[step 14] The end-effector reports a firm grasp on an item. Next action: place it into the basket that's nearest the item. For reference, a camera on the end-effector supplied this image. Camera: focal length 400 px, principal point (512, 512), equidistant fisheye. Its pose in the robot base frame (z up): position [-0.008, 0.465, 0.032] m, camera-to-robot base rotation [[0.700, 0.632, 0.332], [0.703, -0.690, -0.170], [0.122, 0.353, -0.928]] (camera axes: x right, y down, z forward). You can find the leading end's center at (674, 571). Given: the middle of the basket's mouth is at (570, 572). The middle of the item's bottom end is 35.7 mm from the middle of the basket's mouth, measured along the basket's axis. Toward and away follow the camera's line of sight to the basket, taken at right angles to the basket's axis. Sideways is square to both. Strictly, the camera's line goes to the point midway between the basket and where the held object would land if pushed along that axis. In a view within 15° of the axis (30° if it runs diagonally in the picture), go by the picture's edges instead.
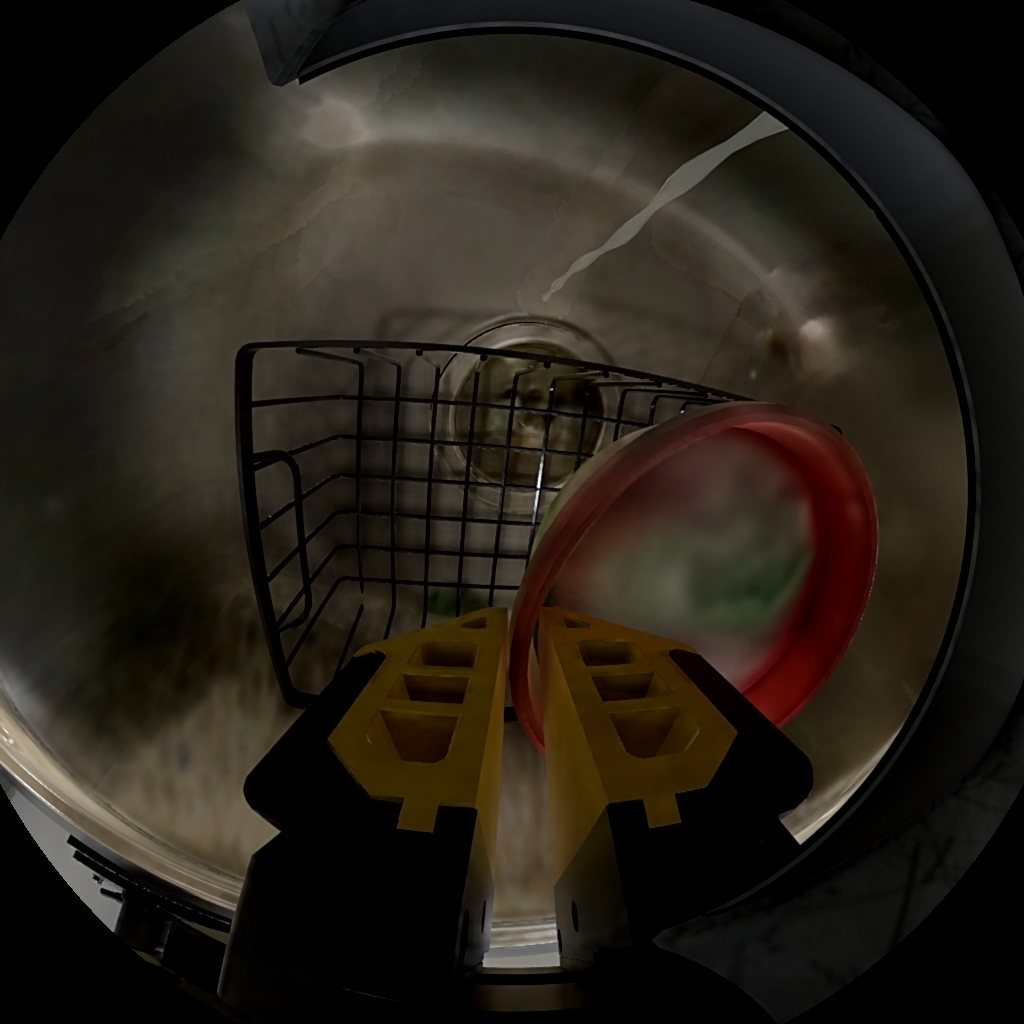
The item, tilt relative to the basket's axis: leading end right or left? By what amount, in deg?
0°
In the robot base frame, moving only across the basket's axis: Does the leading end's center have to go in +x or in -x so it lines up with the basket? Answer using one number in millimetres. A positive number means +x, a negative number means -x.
-6.1
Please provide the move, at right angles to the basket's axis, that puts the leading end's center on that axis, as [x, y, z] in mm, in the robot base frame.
[-6.1, -30.9, 0.0]
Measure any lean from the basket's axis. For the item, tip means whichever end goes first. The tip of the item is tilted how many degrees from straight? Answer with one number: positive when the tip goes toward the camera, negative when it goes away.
-4°
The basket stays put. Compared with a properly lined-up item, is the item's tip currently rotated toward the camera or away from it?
The tip is rotated 4° away from the camera.
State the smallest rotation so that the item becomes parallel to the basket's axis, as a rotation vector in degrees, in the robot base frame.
[1, 4, 0]
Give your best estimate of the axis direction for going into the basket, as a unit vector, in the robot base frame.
[0.00, 0.00, -1.00]
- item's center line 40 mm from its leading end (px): (737, 636)
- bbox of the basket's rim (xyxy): [252, 348, 828, 691]
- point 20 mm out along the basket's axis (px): (583, 598)
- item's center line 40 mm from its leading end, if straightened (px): (740, 643)
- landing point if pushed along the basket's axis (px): (633, 530)
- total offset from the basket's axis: 31.5 mm
